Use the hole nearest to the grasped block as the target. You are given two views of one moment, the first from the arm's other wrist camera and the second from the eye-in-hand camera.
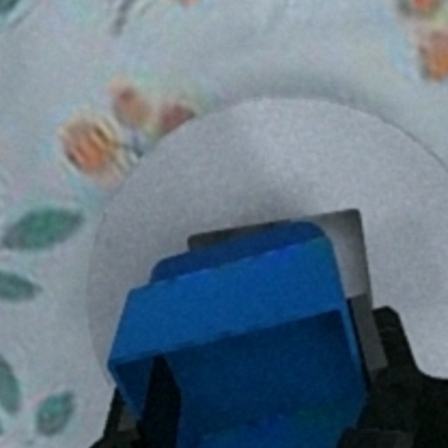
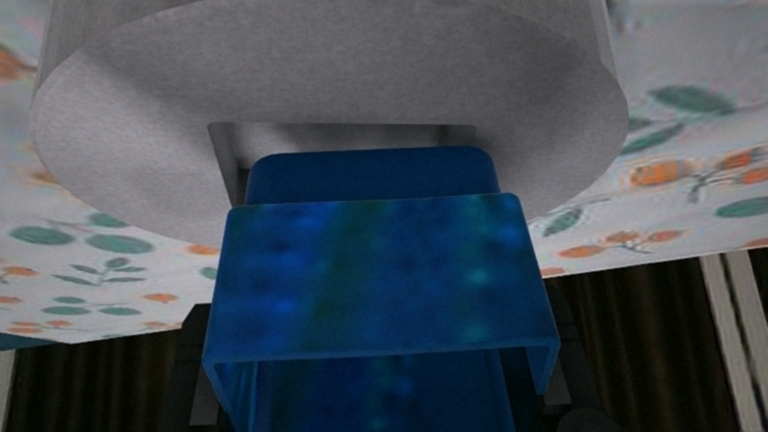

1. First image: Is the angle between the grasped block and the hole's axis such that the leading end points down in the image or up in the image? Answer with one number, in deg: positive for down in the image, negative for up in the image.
-22

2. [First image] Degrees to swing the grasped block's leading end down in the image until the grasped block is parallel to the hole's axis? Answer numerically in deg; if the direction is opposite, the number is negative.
22

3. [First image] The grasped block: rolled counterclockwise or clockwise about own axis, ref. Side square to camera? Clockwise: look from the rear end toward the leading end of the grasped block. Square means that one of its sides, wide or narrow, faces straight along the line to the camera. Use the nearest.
counterclockwise

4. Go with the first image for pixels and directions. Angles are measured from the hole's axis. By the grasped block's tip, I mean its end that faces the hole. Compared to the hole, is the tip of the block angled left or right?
Left.

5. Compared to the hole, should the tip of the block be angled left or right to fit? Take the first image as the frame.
Right.

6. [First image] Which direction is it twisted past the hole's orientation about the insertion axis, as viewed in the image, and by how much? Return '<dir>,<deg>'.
counterclockwise,6

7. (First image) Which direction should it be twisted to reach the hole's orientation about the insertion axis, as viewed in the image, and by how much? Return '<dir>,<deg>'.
clockwise,6
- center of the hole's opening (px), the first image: [285, 308]
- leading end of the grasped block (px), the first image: [256, 315]
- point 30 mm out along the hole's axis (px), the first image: [280, 325]
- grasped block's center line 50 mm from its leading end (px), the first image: [258, 415]
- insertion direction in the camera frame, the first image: [0.09, -0.18, 0.98]
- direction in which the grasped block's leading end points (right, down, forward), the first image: [-0.02, -0.53, 0.85]
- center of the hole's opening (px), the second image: [340, 179]
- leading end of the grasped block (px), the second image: [374, 233]
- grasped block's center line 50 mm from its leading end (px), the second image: [383, 413]
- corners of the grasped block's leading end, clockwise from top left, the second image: [242, 153], [498, 142], [474, 293], [278, 302]
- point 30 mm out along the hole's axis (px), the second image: [343, 289]
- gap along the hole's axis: 0.0146 m
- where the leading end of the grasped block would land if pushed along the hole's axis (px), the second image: [372, 182]
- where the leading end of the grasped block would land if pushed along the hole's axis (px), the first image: [260, 307]
